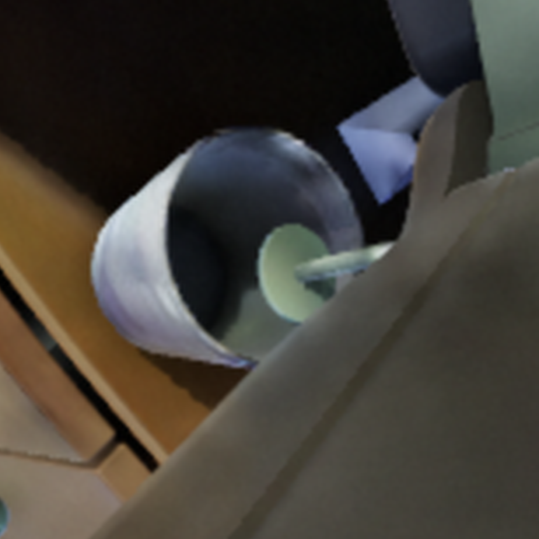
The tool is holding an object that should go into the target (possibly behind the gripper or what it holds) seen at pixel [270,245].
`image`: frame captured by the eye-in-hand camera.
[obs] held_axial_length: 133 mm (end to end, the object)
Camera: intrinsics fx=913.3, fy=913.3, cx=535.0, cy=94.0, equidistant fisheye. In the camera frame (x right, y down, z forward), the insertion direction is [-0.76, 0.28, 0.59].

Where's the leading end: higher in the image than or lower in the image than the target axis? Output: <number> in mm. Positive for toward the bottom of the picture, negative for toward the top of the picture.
9.2

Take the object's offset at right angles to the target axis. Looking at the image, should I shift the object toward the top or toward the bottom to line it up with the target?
Shift it toward the top of the image.

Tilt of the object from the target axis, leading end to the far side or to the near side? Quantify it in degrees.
Near side, 6°
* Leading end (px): [295, 274]
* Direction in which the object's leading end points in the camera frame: [-0.82, 0.27, 0.50]
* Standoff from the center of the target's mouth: 9.8 mm
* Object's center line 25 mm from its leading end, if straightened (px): [354, 260]
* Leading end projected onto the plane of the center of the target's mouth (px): [275, 279]
